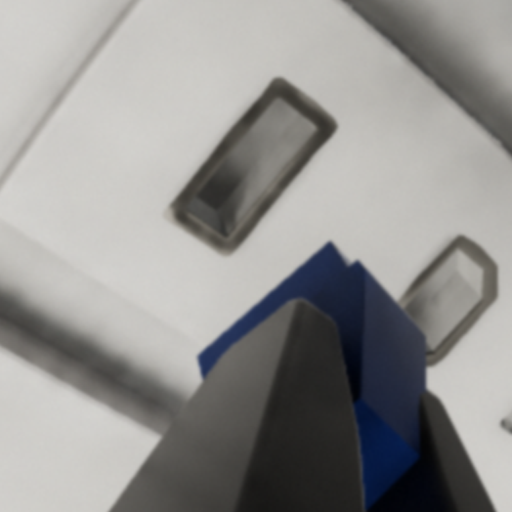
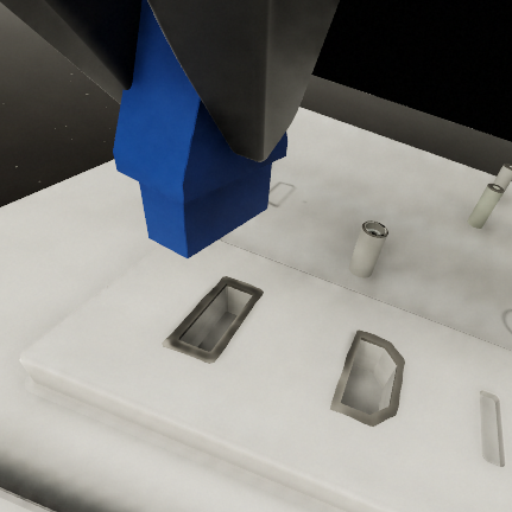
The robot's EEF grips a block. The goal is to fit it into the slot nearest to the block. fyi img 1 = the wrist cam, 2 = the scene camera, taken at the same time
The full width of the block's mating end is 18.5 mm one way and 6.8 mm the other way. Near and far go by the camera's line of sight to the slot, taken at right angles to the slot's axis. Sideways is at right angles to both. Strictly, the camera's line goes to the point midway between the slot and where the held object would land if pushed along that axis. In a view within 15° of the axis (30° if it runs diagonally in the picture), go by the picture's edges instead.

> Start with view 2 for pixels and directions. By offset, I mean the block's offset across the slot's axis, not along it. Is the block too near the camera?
Yes
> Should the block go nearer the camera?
No
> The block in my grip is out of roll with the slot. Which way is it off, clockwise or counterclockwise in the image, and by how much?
Clockwise, by 10°.
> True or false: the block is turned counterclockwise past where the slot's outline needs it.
False
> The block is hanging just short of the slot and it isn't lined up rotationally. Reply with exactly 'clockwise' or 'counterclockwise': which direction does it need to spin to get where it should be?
counterclockwise
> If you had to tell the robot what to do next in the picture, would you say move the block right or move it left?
I'd say move it right.
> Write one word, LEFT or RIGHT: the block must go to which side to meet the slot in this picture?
RIGHT
